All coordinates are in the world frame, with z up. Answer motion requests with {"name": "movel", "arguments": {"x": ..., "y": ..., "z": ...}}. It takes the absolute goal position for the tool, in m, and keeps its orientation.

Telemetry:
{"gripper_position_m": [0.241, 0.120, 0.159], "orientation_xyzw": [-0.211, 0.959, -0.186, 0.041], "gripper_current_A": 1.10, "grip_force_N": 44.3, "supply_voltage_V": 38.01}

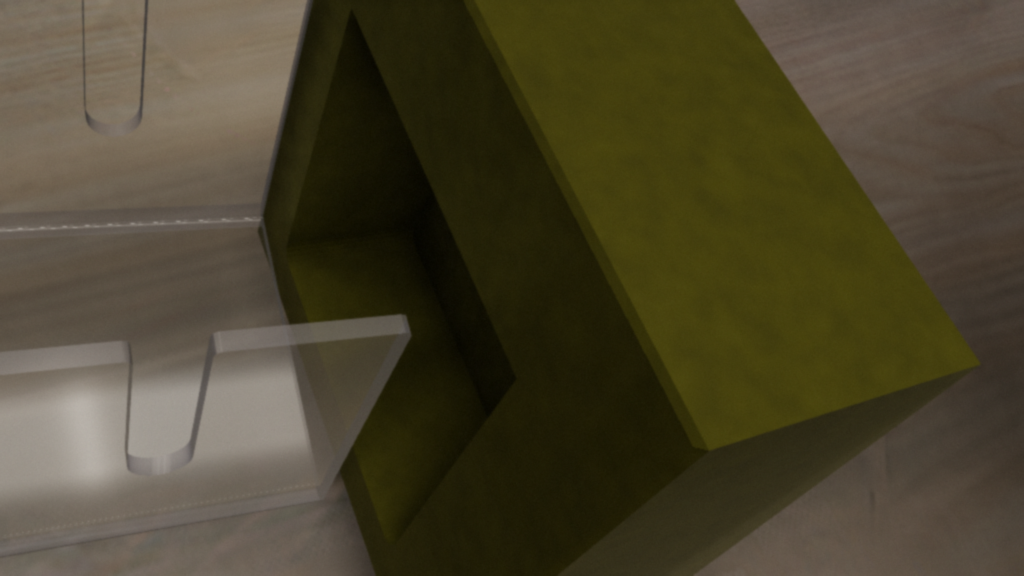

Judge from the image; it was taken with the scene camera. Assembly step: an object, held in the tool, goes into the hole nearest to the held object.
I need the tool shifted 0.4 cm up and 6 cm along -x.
{"name": "movel", "arguments": {"x": 0.181, "y": 0.120, "z": 0.163}}
